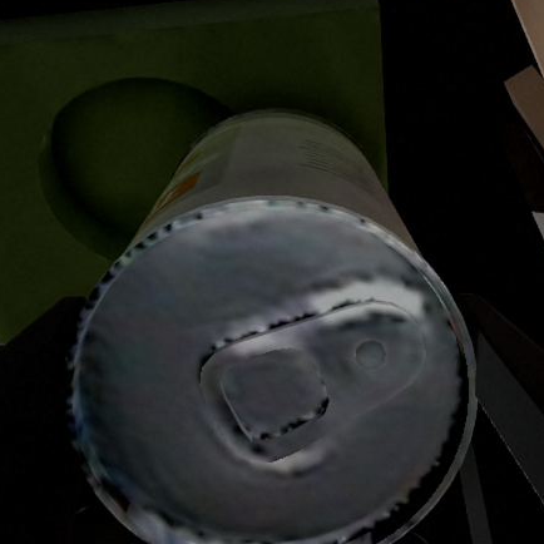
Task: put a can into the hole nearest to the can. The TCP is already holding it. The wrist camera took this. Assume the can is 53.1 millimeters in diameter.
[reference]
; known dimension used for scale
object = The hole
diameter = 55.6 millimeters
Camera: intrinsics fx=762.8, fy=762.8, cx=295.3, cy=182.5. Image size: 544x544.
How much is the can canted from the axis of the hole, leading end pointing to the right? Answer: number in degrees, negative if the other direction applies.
3
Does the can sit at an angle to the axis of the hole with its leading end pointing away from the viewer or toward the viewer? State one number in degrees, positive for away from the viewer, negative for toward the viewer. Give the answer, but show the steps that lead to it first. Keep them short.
If it were straight, the can would be seen about 34° from end-on
It's seen about 16° from end-on
Its back end leans 34 - 16 = 18° toward the viewer, so its leading end points away from the viewer
So: 18
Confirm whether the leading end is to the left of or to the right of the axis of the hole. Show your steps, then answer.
Leading end at (276, 218), hole at (152, 181)
Gap along the axis ≈ 10.1 mm
Pushed straight in, it lands at (276, 195)
Its miss has a component of 124.4 px to the right
Scale that way ≈ 4.03 px/mm
Offset = 124.4 / 4.03 = 30.9 mm
So: Right
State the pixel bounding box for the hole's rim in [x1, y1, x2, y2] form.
[38, 77, 265, 269]
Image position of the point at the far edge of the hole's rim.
(144, 268)
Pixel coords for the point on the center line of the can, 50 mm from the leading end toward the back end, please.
(274, 294)
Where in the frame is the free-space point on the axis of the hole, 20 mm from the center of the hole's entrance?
(139, 227)
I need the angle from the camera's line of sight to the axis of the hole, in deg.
33°
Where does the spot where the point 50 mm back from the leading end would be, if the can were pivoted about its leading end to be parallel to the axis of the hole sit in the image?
(272, 371)
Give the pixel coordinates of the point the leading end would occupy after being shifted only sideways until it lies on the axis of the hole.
(146, 203)
